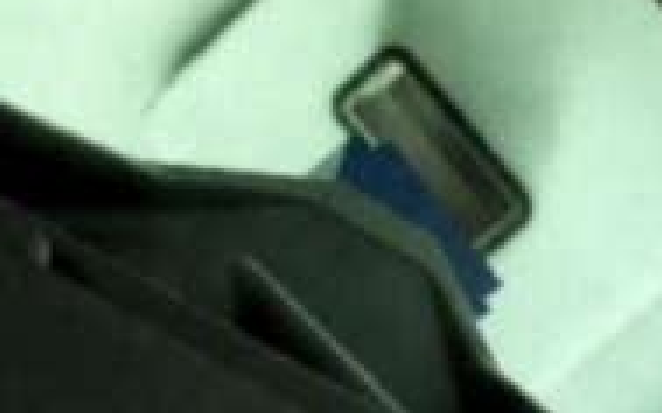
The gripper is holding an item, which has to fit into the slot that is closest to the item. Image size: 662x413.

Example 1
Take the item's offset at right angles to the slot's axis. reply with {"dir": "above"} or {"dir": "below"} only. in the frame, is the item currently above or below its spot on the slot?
{"dir": "below"}
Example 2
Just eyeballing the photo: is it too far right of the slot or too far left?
It's too far right.
